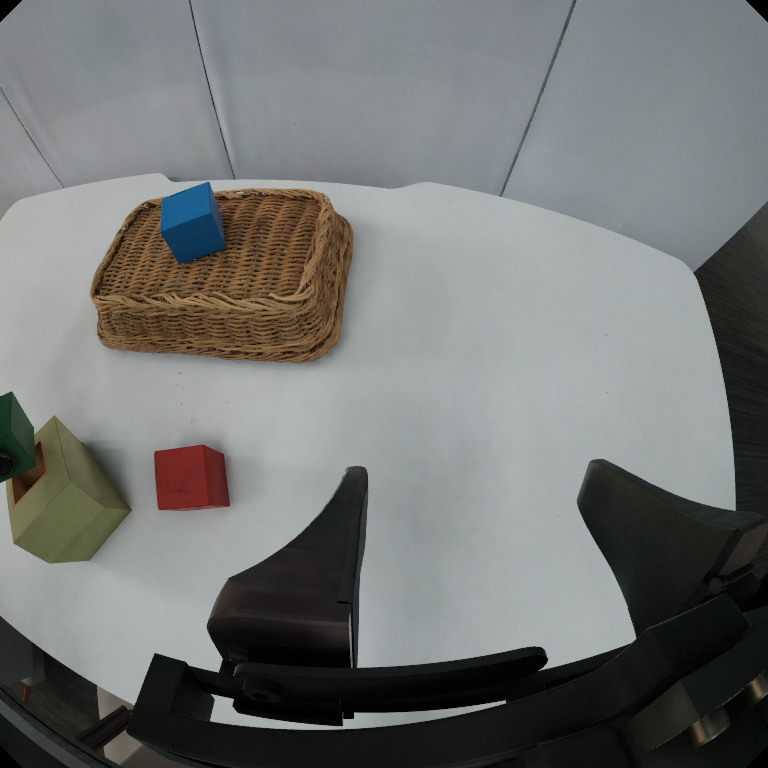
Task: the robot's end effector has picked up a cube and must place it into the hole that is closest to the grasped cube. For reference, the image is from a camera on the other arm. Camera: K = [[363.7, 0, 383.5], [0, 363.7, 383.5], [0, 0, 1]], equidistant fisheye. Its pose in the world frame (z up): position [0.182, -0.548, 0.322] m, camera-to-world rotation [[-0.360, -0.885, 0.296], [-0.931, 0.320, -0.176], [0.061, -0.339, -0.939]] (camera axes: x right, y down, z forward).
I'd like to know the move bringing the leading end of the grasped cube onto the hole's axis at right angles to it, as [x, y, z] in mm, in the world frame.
[-2.9, 2.7, 1.3]
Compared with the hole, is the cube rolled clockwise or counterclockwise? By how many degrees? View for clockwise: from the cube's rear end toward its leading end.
9 deg clockwise
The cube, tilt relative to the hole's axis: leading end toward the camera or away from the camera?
Away
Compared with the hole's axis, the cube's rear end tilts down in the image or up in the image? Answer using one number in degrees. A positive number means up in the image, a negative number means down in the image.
9
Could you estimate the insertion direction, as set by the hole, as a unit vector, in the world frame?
[-0.41, 0.00, -0.91]
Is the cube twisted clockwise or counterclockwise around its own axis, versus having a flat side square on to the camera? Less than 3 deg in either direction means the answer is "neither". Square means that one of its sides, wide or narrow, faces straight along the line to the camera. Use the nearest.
Clockwise
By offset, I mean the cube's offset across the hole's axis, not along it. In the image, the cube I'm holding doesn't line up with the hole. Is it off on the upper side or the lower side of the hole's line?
upper
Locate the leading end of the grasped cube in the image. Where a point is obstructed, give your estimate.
(15, 455)
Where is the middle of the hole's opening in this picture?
(27, 471)
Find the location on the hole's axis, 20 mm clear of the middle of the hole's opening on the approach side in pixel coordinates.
(13, 459)
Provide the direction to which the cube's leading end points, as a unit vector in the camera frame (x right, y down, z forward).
[-0.20, 0.73, 0.66]
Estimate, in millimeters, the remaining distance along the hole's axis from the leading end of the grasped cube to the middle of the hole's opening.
20.5 mm
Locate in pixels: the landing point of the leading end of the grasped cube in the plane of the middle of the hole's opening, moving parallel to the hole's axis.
(29, 468)
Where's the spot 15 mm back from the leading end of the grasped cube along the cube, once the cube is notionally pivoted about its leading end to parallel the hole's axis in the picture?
(4, 445)
